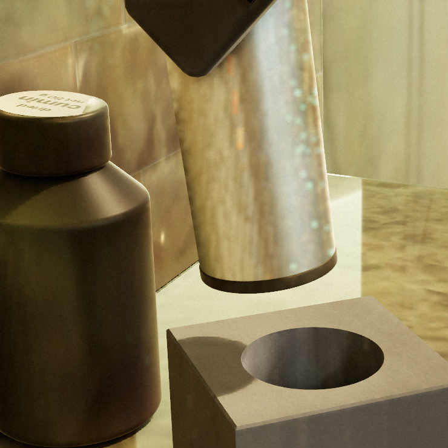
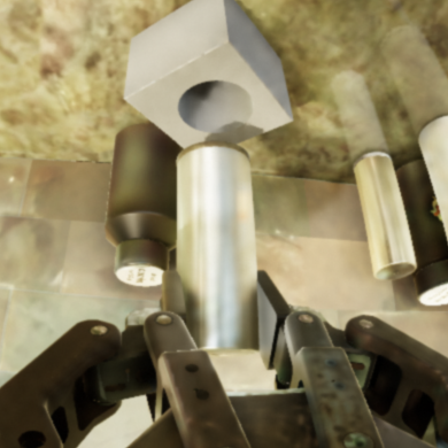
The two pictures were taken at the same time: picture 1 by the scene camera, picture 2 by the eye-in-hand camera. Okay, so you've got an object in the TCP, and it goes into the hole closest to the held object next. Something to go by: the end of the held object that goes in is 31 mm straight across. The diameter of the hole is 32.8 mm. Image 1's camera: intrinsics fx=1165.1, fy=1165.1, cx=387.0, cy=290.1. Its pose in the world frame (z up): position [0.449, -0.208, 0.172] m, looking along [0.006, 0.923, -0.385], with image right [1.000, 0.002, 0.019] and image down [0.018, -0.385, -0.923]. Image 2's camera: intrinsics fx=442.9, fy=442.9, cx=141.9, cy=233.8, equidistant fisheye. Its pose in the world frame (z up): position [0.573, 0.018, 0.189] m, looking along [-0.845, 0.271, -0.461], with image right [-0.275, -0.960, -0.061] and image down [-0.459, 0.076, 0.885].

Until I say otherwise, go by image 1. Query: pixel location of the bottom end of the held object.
x=269, y=267
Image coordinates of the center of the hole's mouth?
x=312, y=356
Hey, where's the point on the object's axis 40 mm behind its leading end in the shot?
x=244, y=92
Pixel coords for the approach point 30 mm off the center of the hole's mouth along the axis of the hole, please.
x=312, y=233
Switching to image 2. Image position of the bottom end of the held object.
x=213, y=160
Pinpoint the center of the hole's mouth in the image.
x=215, y=108
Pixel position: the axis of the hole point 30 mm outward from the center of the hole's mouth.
x=218, y=163
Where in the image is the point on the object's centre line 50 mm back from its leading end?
x=217, y=275
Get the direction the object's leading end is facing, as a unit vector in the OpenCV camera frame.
[0.03, -0.93, 0.36]
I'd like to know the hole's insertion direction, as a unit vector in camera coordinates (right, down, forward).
[0.06, -0.89, 0.46]
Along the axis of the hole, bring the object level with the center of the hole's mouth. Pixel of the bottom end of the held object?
x=211, y=124
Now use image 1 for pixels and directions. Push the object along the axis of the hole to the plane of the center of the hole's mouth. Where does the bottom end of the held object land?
x=271, y=349
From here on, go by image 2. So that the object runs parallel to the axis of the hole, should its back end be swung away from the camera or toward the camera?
toward
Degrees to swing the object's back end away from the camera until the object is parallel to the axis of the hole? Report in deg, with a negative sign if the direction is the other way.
-7
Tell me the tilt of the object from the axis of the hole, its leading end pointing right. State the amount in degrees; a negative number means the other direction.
-1
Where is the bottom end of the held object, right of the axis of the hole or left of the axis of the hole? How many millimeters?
left, 2.1 mm
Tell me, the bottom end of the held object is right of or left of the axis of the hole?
left
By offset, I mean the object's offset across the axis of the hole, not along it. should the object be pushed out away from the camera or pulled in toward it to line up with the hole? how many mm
pulled in toward the camera, 10.2 mm
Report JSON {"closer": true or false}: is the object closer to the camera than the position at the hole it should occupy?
{"closer": false}
